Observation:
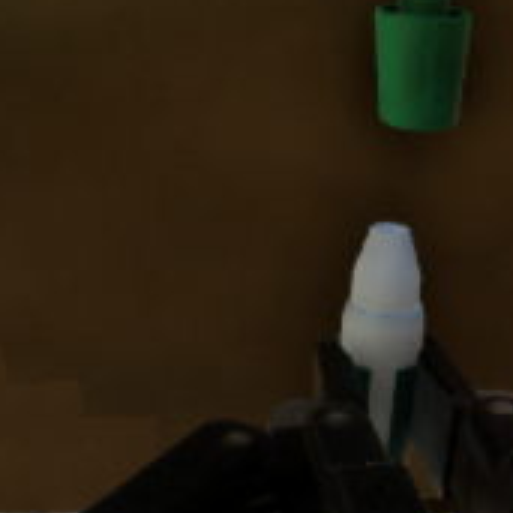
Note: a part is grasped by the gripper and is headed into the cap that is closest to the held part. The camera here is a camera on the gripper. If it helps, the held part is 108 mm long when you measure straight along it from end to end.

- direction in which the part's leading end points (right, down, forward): [0.00, -0.93, -0.36]
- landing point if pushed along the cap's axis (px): [396, 131]
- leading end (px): [390, 228]
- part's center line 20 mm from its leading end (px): [383, 317]

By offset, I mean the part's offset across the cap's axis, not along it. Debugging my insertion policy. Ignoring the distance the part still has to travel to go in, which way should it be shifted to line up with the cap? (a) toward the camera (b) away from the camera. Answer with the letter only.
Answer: b

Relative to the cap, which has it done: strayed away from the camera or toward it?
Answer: toward

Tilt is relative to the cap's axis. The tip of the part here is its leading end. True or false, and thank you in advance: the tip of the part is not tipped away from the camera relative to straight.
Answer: False

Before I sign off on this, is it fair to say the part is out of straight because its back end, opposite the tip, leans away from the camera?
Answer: No

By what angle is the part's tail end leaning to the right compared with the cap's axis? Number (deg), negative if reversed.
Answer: 0
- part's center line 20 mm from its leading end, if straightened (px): [383, 310]
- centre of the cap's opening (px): [418, 119]
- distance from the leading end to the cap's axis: 10.3 mm
